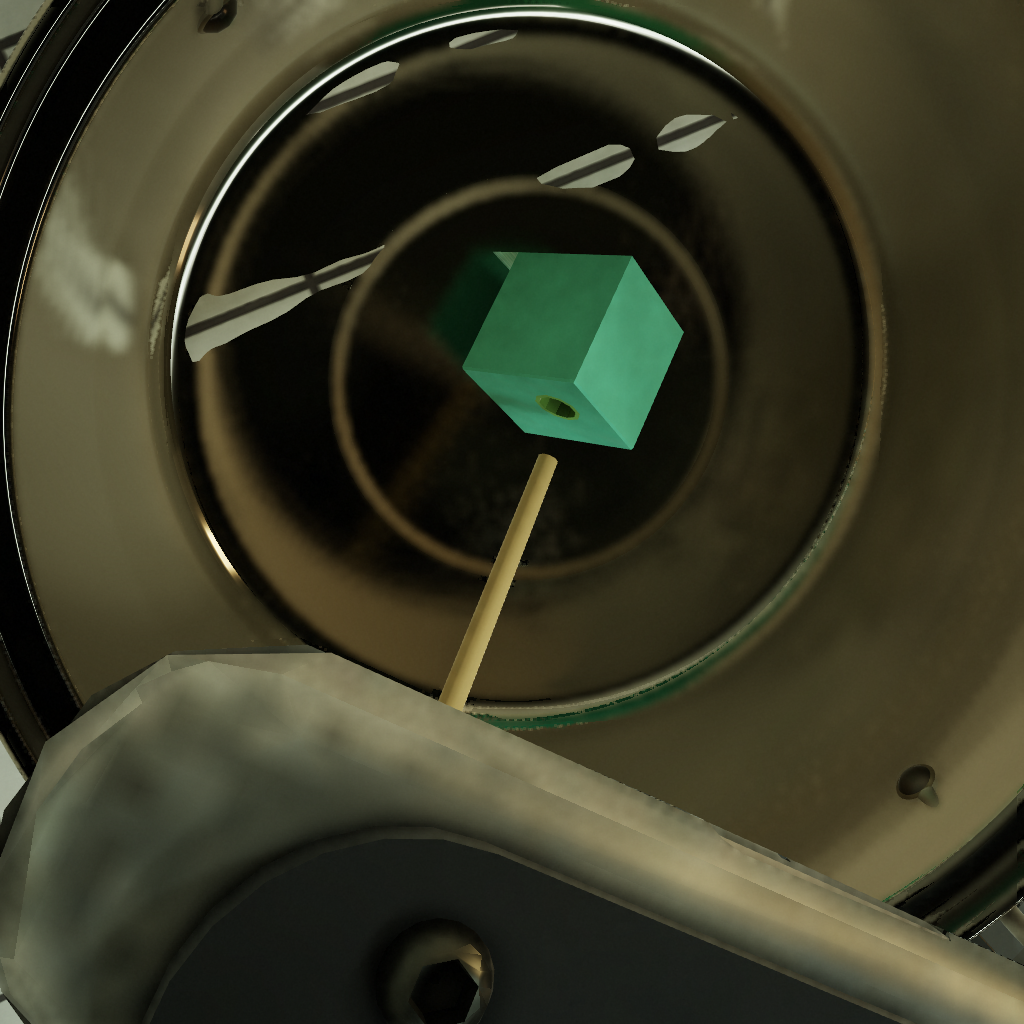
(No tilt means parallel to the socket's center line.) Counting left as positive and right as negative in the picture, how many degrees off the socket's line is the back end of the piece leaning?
-3°
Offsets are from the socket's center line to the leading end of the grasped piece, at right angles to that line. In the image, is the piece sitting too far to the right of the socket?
Yes
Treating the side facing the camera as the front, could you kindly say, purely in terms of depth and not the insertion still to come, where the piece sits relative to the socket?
In front of it
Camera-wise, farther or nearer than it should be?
Nearer
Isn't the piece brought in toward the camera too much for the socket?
Yes
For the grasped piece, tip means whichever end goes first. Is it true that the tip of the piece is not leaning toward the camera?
Yes
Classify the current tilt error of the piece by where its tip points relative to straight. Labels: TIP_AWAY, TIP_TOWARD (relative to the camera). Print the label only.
TIP_AWAY
